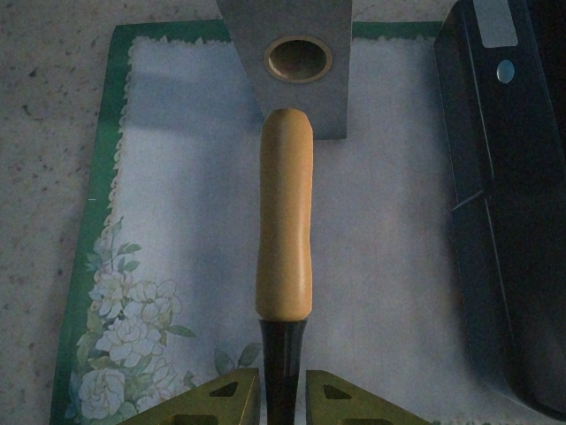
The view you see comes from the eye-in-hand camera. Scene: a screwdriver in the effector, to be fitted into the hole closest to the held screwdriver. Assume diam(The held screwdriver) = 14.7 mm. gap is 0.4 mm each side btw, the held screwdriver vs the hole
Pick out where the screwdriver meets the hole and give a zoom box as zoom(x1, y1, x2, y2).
zoom(130, 10, 460, 340)
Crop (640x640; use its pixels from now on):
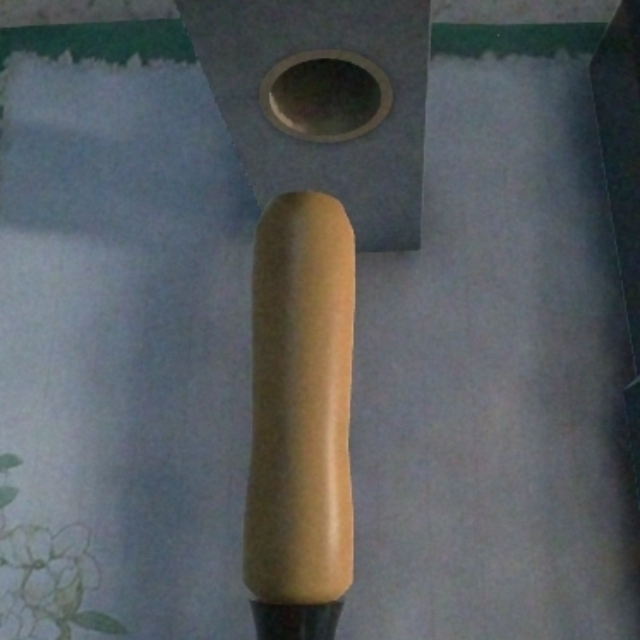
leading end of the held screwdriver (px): (304, 202)
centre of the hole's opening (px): (325, 100)
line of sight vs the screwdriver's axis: 65°
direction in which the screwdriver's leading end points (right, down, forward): [0.02, -0.99, 0.16]
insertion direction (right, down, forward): [0.03, -0.97, 0.25]
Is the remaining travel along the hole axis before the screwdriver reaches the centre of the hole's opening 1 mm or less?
no
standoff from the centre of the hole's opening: 12 mm
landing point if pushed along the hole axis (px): (306, 129)
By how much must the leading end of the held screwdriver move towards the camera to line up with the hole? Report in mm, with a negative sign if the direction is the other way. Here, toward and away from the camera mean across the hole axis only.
6
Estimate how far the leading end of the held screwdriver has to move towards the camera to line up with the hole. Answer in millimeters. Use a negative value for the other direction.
6
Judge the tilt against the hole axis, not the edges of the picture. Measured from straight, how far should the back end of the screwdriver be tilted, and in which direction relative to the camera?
5°, toward the camera
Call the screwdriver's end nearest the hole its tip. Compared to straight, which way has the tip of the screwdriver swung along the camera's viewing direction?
Toward the camera
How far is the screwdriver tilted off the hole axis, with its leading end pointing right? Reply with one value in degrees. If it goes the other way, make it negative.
-1
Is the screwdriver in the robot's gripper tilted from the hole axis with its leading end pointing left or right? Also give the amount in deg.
1° left
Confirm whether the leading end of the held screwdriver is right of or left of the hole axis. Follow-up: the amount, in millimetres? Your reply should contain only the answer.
3 mm left
